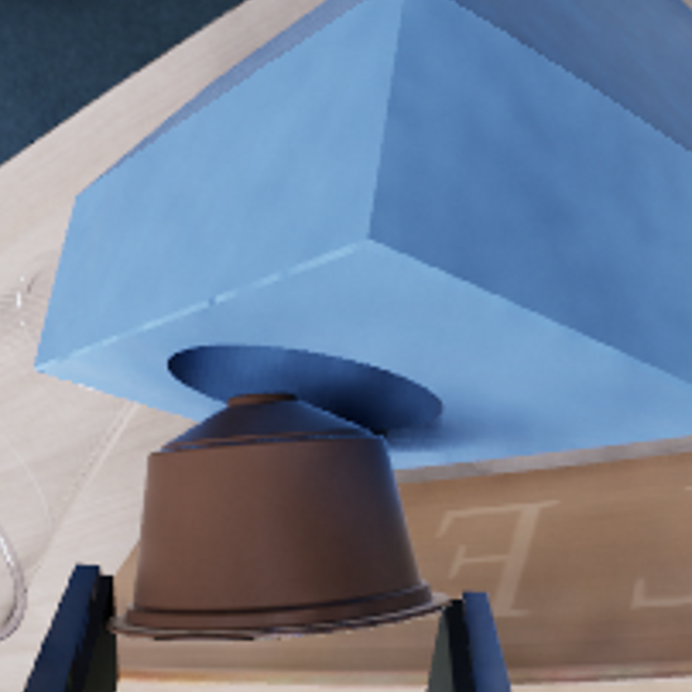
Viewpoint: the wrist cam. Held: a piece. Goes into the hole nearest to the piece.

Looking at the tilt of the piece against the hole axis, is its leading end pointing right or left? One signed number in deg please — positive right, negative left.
-14
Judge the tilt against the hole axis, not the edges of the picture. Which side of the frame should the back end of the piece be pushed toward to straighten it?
Left
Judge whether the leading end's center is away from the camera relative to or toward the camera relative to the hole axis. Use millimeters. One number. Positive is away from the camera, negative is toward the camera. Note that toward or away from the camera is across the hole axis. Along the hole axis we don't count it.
+0.9
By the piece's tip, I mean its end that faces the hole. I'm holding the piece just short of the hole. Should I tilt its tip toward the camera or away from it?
Away from the camera.
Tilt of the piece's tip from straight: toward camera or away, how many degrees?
Toward, 9°
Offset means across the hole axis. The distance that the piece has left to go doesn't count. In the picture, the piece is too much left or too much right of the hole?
Too much left
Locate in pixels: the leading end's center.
(262, 395)
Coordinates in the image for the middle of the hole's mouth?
(304, 390)
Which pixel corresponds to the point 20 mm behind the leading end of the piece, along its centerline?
(271, 520)
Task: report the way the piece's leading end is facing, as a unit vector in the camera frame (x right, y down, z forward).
[-0.08, -0.99, 0.14]
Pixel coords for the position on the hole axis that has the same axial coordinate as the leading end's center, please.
(302, 401)
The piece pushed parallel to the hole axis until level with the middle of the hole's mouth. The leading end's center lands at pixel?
(264, 385)
